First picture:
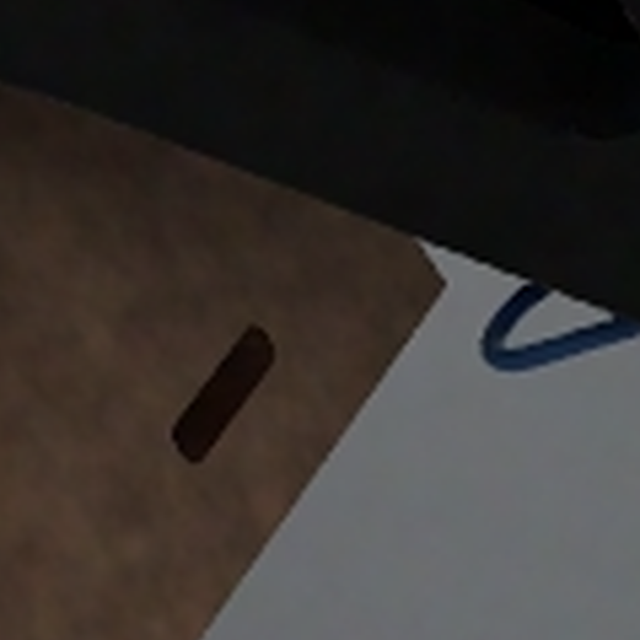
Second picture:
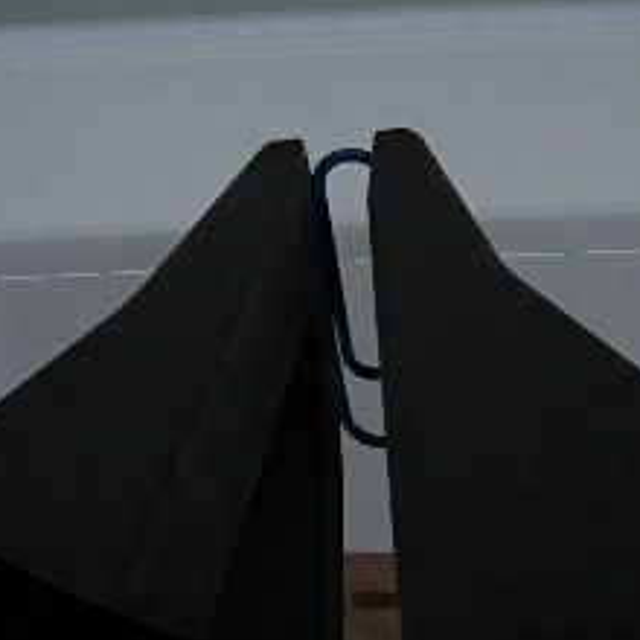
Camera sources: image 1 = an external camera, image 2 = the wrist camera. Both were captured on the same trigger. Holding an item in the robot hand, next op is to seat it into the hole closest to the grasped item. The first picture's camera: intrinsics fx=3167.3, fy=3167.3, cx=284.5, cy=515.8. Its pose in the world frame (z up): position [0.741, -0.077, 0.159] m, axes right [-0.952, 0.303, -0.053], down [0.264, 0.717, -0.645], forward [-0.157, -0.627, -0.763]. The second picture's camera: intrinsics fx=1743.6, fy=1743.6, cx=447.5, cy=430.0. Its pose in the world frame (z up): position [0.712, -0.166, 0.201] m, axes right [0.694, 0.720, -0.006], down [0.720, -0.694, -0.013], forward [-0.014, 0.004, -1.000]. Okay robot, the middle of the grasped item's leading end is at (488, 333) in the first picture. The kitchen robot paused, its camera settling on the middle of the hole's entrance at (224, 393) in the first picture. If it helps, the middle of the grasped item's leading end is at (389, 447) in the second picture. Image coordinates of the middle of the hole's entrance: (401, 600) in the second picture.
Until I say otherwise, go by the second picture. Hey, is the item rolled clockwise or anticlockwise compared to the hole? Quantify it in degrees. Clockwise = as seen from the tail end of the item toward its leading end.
0°

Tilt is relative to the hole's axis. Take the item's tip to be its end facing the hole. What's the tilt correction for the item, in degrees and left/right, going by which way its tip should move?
5° left

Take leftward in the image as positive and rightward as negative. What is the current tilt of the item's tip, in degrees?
-5°
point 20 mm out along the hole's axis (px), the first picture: (537, 321)
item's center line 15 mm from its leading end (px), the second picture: (364, 296)
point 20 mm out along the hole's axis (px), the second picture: (393, 416)
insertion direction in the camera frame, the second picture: [0.02, 0.82, 0.57]
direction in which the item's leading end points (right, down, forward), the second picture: [0.11, 0.81, 0.58]
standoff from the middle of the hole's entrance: 16.6 mm
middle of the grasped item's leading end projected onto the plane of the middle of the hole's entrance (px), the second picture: (396, 598)
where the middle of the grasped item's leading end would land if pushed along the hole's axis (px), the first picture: (233, 391)

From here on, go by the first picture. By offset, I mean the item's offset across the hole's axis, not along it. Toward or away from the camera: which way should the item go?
Toward the camera

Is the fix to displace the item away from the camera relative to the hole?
No
